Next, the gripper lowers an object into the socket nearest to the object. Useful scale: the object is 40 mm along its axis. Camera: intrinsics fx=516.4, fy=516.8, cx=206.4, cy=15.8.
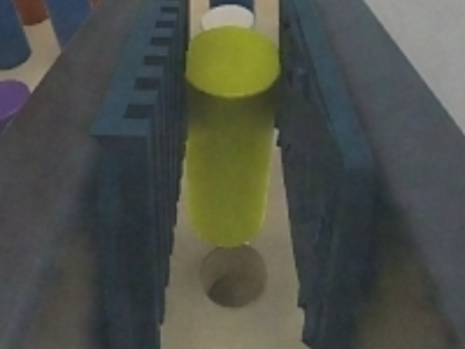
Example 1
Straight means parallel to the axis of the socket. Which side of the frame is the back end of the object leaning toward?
Right
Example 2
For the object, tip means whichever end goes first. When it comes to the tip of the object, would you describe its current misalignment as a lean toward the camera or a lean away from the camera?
Away
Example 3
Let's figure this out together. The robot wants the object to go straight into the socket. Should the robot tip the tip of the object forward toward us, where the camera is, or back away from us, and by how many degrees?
Forward toward us, 6 degrees.
